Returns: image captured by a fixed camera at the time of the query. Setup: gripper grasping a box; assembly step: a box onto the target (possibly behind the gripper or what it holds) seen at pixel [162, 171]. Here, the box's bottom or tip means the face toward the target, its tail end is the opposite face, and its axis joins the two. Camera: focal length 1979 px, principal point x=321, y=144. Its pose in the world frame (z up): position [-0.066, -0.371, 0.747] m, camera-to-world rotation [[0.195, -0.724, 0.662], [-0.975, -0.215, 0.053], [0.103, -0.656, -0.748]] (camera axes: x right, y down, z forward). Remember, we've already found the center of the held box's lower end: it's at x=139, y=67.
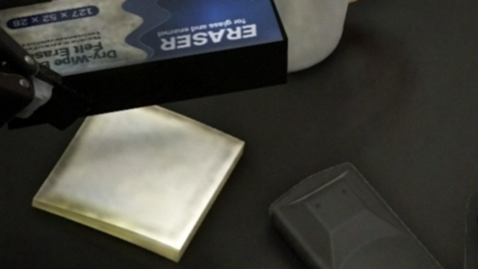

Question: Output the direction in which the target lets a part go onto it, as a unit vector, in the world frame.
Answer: [0.00, 0.00, -1.00]

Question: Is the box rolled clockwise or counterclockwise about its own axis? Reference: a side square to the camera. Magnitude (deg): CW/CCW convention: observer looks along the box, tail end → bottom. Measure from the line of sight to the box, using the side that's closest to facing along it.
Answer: counterclockwise, 5°

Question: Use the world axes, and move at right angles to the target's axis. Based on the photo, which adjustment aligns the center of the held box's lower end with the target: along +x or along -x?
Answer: -x

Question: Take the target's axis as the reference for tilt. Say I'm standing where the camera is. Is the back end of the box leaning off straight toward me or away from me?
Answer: Away

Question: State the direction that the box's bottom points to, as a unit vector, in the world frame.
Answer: [-0.03, -0.12, -0.99]

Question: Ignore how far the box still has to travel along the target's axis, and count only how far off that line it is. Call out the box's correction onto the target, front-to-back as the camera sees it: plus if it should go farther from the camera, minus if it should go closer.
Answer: -5 mm

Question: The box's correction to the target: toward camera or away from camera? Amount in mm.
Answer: Toward camera, 5 mm.
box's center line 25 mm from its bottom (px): x=135, y=27
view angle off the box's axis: 47°
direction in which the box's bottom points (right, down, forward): [0.01, 0.70, 0.72]
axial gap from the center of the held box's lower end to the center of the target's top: 67 mm
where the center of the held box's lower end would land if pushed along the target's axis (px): x=134, y=161
